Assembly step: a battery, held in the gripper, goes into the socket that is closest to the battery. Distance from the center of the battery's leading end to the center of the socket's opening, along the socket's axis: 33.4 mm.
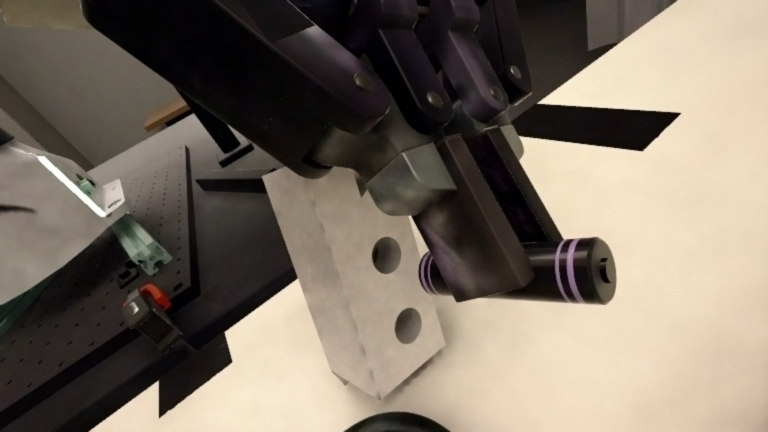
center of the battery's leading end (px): [433, 272]
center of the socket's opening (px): [387, 255]
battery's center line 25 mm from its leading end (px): [502, 271]
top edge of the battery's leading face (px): [433, 250]
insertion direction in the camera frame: [-0.61, 0.04, 0.79]
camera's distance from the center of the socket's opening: 14.4 cm
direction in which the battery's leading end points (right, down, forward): [-0.62, 0.13, 0.77]
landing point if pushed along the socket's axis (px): [371, 265]
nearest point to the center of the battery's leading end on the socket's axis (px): [449, 259]

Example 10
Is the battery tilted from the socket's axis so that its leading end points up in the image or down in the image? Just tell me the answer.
down

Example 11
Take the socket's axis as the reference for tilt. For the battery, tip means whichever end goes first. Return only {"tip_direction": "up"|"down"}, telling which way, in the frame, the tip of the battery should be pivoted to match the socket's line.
{"tip_direction": "up"}

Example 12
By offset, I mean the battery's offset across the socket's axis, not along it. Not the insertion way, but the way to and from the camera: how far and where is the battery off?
7.1 mm too close to the camera

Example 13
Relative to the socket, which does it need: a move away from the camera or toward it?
away
